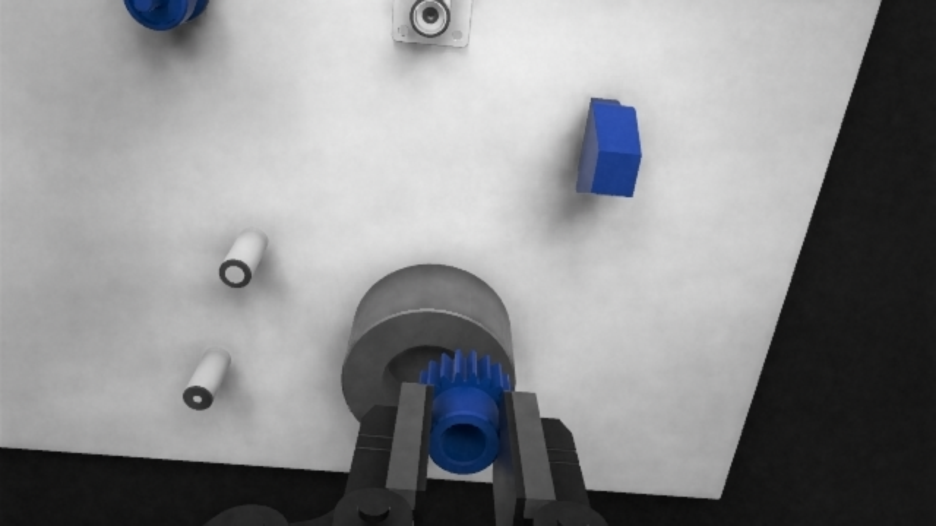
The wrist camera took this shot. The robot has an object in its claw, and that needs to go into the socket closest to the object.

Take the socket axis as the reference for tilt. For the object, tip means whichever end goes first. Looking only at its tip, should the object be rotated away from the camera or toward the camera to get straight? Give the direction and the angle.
Toward the camera, 6.2°
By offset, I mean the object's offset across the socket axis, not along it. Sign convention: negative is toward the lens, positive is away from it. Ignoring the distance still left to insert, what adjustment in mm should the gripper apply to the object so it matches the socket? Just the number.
8
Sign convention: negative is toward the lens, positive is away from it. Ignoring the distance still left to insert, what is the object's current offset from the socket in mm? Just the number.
-8
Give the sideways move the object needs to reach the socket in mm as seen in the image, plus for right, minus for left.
-8 mm
